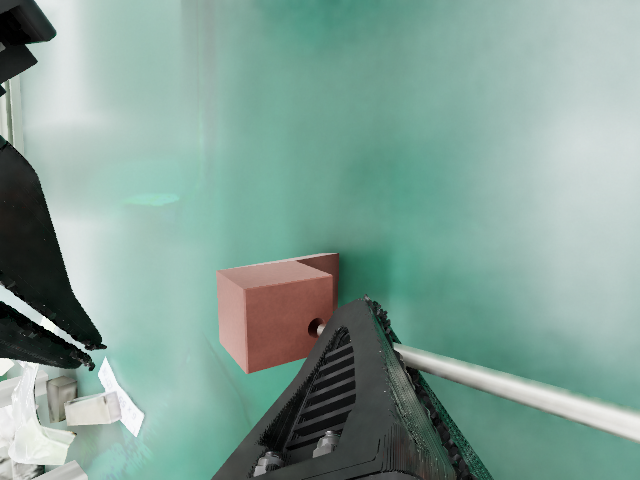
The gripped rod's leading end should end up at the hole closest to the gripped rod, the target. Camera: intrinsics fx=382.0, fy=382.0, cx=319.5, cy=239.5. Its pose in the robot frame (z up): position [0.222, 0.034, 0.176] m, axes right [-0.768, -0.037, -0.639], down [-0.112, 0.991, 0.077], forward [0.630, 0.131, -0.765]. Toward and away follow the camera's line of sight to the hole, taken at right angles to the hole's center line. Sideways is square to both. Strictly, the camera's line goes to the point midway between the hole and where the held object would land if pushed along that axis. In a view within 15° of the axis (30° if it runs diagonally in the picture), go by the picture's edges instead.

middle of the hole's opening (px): (316, 327)
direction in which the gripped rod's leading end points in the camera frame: [-0.53, 0.04, 0.85]
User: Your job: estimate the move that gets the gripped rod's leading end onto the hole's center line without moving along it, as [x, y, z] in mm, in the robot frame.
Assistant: [0.6, -0.8, 1.6]
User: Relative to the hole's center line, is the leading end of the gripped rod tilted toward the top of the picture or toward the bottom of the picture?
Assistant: down
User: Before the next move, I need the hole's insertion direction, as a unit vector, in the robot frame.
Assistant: [0.95, 0.00, -0.32]
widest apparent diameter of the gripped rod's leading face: 14 px
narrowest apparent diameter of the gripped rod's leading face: 12 px
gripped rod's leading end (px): (322, 330)
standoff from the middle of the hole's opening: 2 mm
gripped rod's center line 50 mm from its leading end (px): (408, 356)
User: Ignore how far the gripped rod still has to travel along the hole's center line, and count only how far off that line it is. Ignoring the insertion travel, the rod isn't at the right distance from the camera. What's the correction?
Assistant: Bring it closer to the camera.
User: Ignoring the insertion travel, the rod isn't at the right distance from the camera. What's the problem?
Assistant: It's too far from the camera.
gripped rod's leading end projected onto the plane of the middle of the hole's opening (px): (320, 329)
